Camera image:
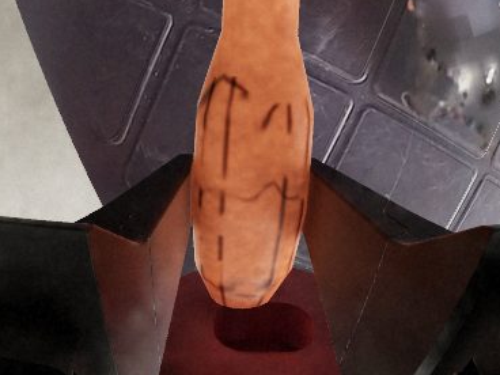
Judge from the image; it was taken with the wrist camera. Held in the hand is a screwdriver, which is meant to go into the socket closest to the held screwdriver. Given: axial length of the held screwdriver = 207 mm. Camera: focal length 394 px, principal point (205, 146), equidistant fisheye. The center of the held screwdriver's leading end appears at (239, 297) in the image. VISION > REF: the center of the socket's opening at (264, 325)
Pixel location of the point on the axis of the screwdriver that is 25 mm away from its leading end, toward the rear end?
(245, 238)
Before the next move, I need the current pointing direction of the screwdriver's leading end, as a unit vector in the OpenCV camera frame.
[-0.01, 0.91, 0.42]
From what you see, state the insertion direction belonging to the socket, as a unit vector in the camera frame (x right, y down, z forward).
[-0.04, 0.97, 0.26]
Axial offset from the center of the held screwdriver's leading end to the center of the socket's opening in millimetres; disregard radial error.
4.0 mm
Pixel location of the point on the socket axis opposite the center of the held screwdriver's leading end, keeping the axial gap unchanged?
(265, 315)
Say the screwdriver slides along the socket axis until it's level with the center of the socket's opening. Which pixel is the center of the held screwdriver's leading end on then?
(238, 306)
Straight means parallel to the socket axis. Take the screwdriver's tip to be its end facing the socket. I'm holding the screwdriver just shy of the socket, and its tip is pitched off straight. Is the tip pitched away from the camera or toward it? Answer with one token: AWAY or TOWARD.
AWAY
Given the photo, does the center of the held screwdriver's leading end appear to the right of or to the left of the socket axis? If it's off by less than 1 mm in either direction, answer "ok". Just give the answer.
Left
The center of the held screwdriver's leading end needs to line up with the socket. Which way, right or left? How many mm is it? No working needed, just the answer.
Right, 8.9 mm
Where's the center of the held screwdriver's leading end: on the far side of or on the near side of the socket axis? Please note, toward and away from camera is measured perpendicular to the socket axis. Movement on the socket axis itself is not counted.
Far side
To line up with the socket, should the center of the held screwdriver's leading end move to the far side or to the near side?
Near side
